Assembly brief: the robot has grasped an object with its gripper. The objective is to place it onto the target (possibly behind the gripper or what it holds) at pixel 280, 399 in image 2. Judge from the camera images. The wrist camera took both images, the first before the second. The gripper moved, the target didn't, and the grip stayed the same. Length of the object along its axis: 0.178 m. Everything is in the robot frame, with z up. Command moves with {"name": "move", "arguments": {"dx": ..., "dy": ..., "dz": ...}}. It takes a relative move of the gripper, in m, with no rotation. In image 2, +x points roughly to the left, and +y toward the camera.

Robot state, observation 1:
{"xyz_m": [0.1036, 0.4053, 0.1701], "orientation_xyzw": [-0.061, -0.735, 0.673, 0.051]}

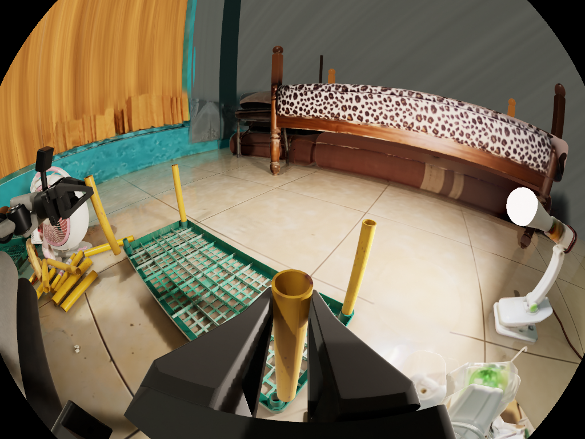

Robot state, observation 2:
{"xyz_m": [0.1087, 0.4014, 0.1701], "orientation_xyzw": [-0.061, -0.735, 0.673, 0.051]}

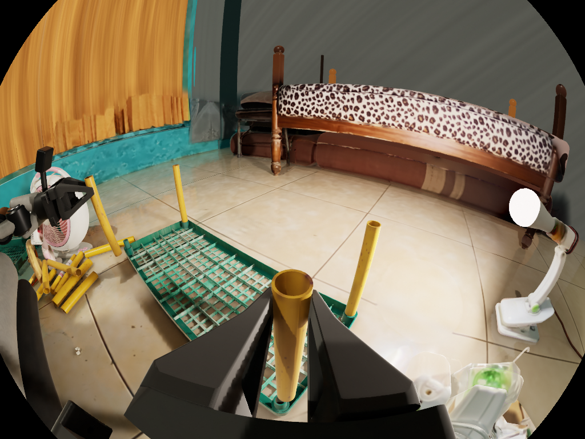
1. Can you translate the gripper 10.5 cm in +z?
{"name": "move", "arguments": {"dx": 0.0000, "dy": 0.0000, "dz": 0.1050}}
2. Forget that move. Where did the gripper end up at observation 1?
[0.1036, 0.4053, 0.1701]
